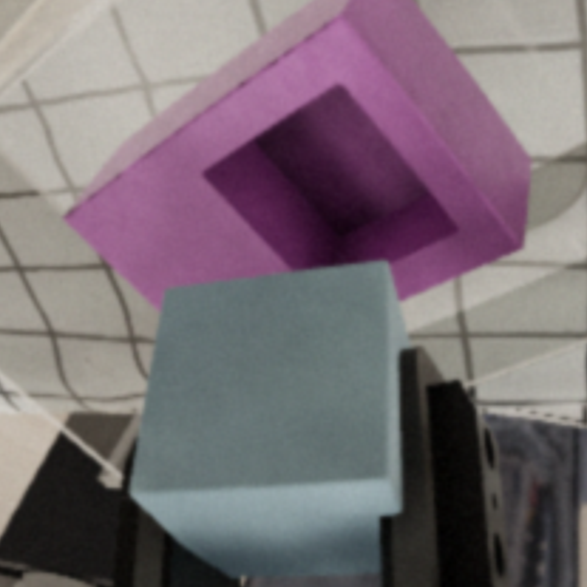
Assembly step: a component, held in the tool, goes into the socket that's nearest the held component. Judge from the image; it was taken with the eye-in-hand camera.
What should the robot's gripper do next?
Tilt the component's back end 15° left and 6° closer to the camera, pivoting on its leading end. Twist it 28° counterclockwise, as seen from its back end. Move the component 4.8 mm left and 3.1 mm closer to the camera. Then slide it straight in.
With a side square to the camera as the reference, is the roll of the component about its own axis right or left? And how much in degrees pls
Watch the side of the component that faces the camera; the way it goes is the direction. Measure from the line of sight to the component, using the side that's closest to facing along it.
17° left
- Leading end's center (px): (301, 338)
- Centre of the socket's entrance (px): (327, 200)
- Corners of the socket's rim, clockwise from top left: (200, 173), (340, 81), (460, 230), (317, 297)
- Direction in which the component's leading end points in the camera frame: [0.07, -0.82, 0.57]
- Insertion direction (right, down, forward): [0.29, -0.69, 0.67]
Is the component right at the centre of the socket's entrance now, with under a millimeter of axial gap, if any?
No
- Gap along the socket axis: 32.8 mm
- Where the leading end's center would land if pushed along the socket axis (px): (346, 221)
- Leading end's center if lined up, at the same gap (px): (278, 315)
